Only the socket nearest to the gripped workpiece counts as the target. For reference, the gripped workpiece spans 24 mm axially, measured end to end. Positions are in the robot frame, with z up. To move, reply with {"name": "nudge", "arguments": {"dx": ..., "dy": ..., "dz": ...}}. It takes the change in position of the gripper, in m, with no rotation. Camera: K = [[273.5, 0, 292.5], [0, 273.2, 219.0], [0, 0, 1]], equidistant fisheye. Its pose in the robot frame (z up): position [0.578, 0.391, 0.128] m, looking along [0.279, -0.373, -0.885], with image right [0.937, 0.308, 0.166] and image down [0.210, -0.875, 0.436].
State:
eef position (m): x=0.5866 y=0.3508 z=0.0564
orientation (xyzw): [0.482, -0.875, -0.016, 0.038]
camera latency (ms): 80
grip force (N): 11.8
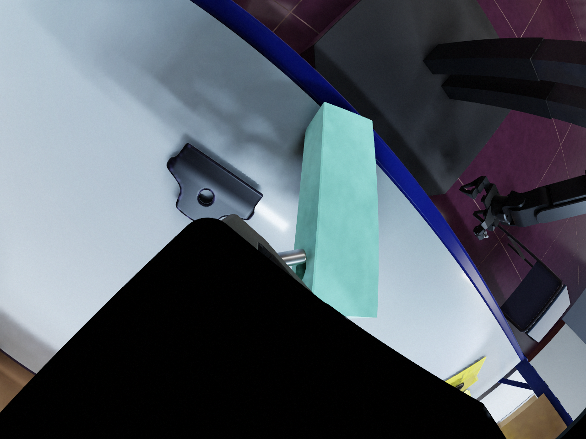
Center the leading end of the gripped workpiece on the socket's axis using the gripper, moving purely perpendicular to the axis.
{"name": "nudge", "arguments": {"dx": 0.0000, "dy": -0.0063, "dz": -0.0019}}
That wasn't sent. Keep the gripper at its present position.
{"name": "nudge", "arguments": {"dx": 0.0000, "dy": 0.0000, "dz": 0.0000}}
